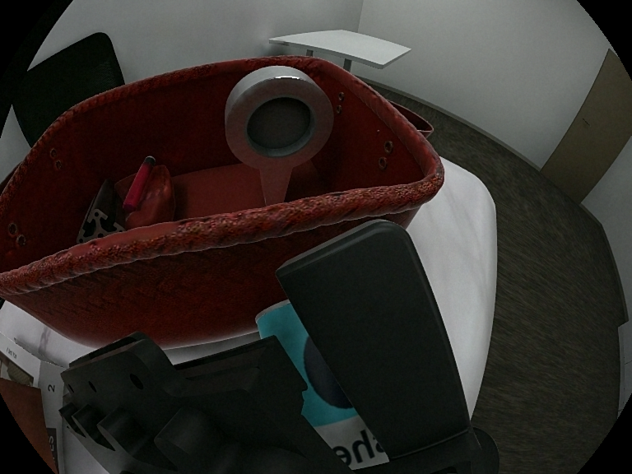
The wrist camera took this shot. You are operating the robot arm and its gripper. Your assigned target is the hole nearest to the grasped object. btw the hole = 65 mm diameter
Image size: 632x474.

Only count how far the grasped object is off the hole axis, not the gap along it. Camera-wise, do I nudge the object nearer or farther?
nearer

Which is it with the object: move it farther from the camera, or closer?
Move it closer to the camera, 20.0 mm.

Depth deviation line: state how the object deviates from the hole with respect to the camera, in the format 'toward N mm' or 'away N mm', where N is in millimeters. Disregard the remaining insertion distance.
away 20.0 mm

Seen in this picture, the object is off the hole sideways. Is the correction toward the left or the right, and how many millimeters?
Toward the right, 25.2 mm

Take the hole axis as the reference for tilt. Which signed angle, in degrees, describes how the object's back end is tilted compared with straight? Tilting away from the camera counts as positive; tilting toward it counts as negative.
+5°

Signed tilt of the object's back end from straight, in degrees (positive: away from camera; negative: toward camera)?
+5°

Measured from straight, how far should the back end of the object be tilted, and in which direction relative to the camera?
5°, toward the camera
